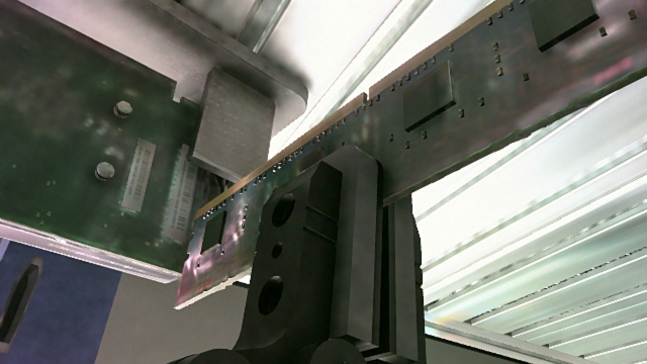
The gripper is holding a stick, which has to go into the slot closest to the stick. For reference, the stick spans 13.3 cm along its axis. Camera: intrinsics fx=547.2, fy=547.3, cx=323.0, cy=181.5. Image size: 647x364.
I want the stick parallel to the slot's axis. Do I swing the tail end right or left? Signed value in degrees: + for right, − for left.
-0.7
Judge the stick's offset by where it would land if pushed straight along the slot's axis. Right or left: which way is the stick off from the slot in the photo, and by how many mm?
Right, 16.4 mm
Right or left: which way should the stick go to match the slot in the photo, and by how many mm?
Left, 16.4 mm
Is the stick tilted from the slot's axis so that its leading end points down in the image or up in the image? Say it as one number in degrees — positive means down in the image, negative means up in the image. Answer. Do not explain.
1.0
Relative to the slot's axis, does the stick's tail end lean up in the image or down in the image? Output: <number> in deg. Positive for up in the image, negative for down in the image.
1.0
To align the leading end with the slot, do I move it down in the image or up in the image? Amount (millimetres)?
14.3 mm up
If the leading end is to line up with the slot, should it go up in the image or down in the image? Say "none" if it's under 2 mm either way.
up
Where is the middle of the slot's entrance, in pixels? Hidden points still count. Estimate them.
[18, 301]
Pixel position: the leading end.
[187, 257]
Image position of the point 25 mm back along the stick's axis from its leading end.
[236, 227]
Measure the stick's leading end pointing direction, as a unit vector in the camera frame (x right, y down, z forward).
[-0.66, 0.40, 0.64]
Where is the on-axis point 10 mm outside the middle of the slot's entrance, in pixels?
[25, 295]
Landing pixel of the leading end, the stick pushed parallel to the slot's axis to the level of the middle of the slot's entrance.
[49, 341]
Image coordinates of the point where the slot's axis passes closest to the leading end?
[141, 195]
